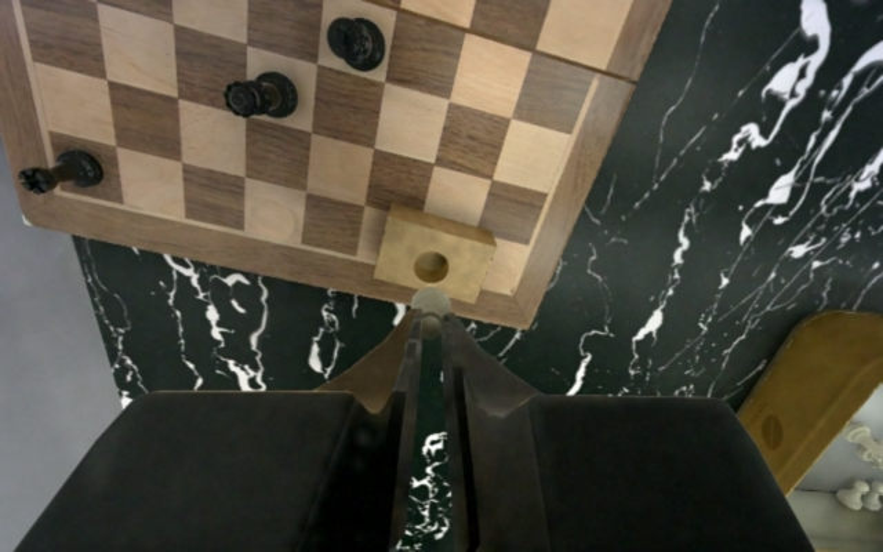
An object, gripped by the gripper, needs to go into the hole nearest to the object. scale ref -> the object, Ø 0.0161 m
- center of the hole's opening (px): (431, 267)
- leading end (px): (431, 304)
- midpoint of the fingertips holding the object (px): (430, 308)
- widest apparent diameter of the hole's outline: 35 px
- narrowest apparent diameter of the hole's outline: 32 px
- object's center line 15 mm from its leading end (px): (430, 321)
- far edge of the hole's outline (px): (431, 283)
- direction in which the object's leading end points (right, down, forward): [-0.01, -0.35, 0.94]
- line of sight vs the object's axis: 25°
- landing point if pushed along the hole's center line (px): (431, 264)

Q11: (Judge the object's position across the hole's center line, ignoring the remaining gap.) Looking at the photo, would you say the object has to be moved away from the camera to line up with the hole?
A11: Yes

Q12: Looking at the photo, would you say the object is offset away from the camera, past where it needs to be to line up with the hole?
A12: No

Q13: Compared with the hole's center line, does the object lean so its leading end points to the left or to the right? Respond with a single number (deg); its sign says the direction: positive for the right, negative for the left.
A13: 1

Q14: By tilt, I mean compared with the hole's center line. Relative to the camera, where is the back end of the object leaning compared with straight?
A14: Toward the camera

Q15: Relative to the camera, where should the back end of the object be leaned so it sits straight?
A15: Away from the camera

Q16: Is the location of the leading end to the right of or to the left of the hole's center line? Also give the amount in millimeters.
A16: 0.2 mm right
